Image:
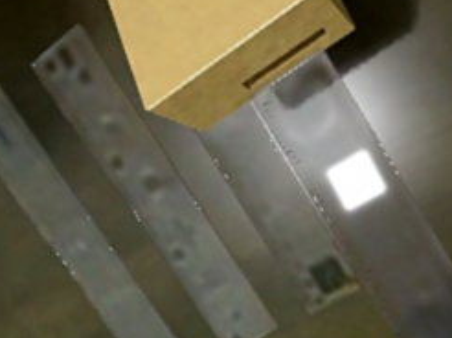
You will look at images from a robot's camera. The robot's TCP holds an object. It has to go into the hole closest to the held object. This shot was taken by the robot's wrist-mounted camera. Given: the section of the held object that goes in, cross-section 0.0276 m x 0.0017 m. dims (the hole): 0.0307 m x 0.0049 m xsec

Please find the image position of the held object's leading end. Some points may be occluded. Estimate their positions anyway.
(284, 71)

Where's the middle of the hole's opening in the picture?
(285, 59)

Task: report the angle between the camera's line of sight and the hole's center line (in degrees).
54°

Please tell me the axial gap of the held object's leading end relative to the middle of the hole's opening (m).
0.0034 m

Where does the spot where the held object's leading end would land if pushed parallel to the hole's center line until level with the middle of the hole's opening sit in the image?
(280, 62)

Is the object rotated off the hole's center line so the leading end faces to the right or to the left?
left

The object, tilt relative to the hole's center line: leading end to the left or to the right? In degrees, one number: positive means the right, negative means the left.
-6

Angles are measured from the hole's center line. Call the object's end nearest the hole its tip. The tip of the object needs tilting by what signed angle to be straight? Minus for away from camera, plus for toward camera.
-19°

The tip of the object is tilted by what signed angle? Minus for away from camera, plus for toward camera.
+19°

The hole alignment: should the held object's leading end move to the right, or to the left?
right

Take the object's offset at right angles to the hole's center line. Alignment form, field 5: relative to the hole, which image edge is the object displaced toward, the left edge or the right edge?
Left edge

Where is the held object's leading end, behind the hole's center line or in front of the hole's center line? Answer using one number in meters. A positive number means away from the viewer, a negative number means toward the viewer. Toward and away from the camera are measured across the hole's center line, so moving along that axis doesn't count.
0.0005
